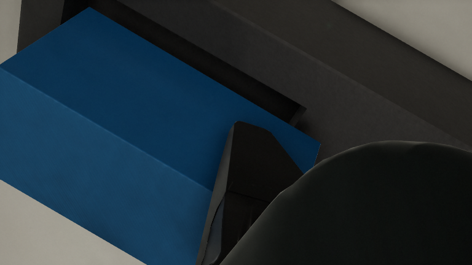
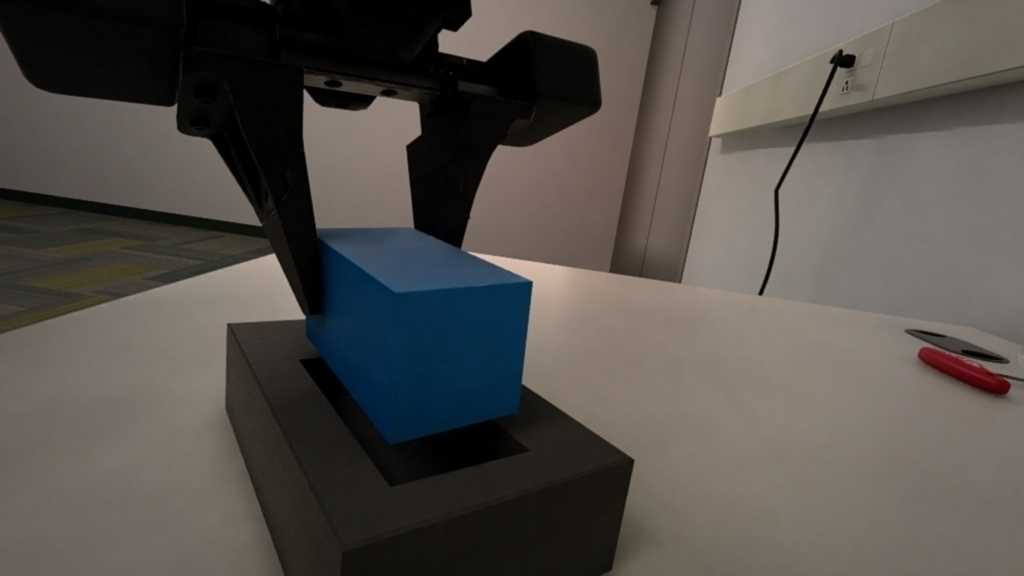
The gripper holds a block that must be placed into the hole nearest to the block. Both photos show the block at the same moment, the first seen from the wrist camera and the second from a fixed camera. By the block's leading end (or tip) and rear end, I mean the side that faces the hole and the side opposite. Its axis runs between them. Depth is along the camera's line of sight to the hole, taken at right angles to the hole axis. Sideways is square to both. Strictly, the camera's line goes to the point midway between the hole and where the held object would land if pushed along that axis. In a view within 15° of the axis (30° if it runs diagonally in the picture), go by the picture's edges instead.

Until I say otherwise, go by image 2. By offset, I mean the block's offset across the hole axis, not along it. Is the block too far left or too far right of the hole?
left
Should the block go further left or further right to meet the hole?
right
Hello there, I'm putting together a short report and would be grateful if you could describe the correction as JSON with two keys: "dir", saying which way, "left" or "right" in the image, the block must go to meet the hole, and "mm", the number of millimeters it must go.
{"dir": "right", "mm": 1.2}
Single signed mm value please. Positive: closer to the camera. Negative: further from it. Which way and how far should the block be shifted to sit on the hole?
9.7
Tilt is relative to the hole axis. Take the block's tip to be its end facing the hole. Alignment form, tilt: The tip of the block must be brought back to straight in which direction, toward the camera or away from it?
The tip must be brought back 2° toward the camera.
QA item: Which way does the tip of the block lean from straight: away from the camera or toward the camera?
The tip leans 2° away from the camera.
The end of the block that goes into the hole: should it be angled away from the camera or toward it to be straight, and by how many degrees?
Toward the camera, 2°
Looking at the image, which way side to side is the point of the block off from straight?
Right
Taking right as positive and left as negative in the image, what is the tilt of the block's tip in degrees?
3°
